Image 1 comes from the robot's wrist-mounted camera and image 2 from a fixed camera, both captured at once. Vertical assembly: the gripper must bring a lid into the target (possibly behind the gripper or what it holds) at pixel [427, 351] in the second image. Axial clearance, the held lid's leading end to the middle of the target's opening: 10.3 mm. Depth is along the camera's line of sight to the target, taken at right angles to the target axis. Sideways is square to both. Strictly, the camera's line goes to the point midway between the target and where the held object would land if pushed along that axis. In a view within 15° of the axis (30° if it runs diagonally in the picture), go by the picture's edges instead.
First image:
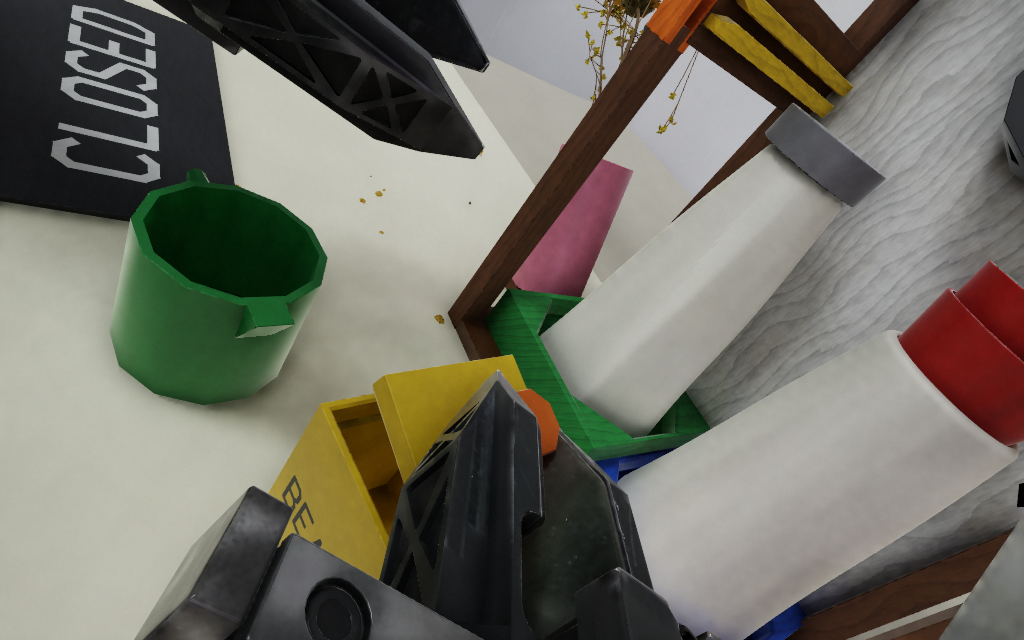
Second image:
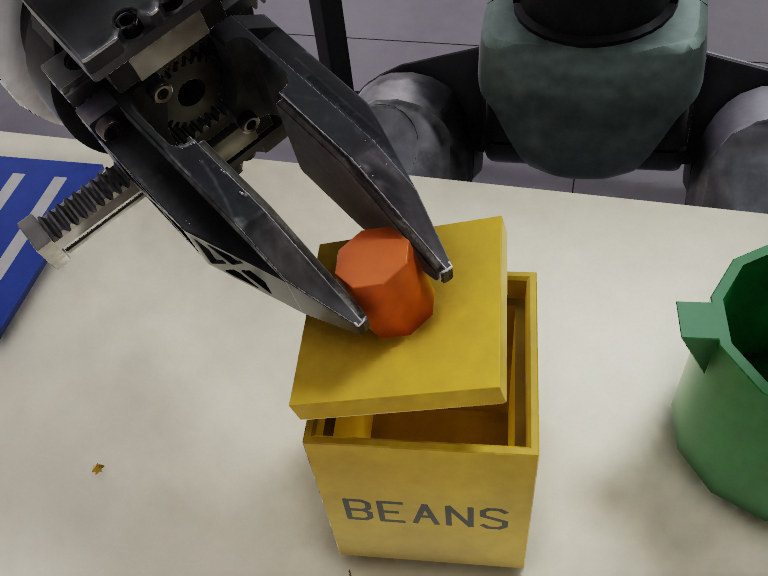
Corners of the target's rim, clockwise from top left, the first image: (330, 408), (465, 380), (544, 512), (409, 581)
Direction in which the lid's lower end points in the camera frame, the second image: [0.33, 0.60, 0.73]
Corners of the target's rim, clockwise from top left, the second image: (342, 272), (528, 277), (529, 447), (312, 435)
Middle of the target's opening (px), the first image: (442, 463)
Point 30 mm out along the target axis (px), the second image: (420, 269)
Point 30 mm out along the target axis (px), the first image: (498, 401)
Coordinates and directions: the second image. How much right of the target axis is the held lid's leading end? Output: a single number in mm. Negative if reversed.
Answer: -3.5
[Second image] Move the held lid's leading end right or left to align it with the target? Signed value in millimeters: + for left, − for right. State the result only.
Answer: -3.5
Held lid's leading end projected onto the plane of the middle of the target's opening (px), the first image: (450, 473)
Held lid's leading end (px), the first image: (468, 454)
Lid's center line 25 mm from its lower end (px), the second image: (372, 258)
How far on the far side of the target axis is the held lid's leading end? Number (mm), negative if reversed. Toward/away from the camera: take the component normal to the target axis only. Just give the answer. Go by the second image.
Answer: -0.1
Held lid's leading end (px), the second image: (409, 327)
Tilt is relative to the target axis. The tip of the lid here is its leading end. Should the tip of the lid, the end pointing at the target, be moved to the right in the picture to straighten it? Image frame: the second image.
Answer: No
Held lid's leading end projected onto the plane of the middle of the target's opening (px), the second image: (412, 353)
